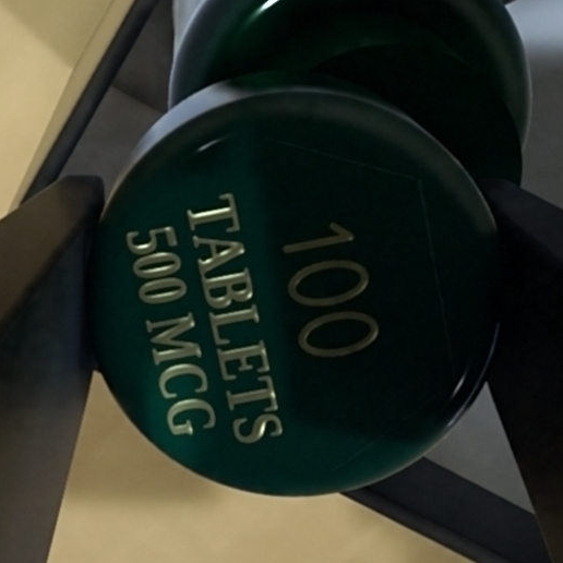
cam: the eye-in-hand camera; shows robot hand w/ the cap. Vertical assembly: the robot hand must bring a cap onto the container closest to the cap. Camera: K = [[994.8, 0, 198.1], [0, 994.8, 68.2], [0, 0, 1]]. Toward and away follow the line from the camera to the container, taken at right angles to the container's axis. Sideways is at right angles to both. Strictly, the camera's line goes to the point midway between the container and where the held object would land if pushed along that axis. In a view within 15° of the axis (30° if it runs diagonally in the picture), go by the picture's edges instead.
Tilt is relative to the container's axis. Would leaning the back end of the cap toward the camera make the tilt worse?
Yes

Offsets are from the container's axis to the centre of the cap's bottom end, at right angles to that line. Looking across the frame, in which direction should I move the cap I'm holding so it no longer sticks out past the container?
To the right.

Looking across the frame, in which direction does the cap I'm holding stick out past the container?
To the left.

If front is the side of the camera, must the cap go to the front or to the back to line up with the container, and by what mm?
To the front, 1 mm.
